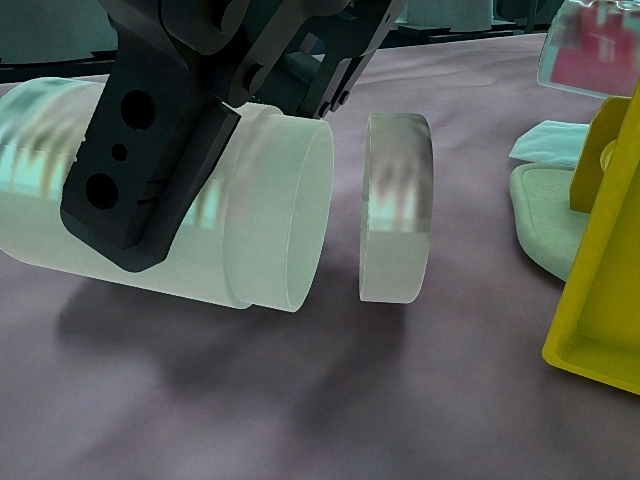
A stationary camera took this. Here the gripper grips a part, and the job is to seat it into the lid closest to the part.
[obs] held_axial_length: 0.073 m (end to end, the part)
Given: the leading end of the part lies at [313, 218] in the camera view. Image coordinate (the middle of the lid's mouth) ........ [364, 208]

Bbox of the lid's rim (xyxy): [359, 118, 370, 295]
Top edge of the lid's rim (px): [368, 119]
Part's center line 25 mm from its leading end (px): [217, 201]
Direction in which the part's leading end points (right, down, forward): [0.97, 0.18, -0.16]

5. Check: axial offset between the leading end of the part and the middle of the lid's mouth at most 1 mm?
No
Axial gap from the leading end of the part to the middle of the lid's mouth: 12.8 mm
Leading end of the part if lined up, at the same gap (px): [317, 206]
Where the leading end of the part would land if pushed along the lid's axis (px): [365, 220]

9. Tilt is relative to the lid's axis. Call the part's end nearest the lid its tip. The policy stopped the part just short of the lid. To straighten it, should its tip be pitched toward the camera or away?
Its tip should be pitched away from the camera.

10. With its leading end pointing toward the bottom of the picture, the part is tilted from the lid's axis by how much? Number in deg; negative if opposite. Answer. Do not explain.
7

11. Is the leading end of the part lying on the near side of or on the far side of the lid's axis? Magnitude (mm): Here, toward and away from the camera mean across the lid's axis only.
Hard to tell from this view: somewhere between 18.0 mm to the near side and 11.0 mm to the far side. I'd look again from closer, or from another side.
